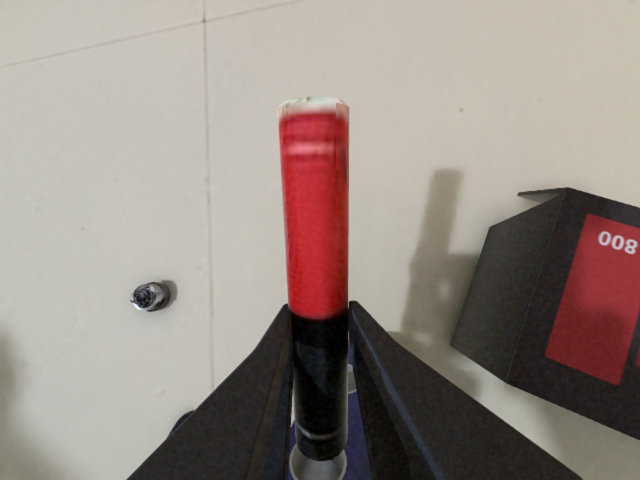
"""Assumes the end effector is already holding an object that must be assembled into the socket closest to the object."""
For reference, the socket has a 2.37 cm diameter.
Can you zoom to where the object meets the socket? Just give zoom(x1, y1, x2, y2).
zoom(250, 200, 530, 480)
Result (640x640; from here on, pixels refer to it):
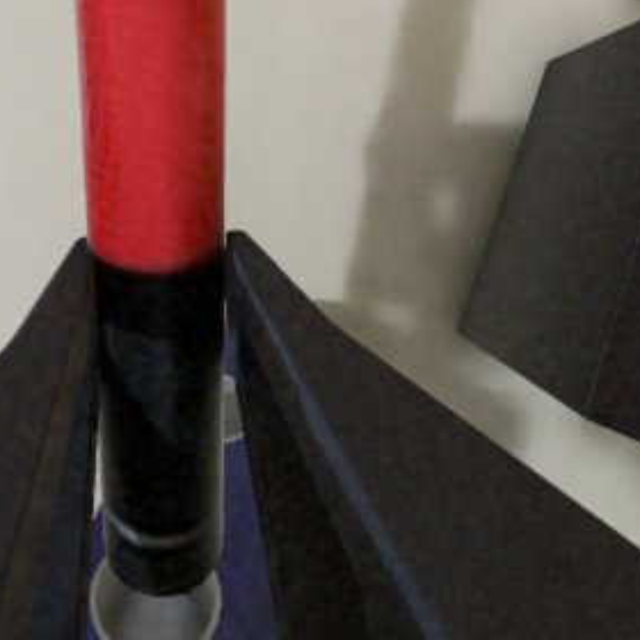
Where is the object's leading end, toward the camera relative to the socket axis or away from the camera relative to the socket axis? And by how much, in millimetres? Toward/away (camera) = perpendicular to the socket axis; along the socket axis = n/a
toward, 2 mm
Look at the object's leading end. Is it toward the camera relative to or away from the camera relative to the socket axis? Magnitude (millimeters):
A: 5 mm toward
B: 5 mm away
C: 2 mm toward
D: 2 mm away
C
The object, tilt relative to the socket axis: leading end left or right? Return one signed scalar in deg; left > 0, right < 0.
-1
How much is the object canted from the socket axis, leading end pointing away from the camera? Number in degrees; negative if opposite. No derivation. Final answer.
-1
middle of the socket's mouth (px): (155, 592)
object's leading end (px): (163, 543)
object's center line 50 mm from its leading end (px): (157, 313)
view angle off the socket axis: 36°
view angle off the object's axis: 40°
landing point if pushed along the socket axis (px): (163, 602)
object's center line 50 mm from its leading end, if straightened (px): (162, 315)
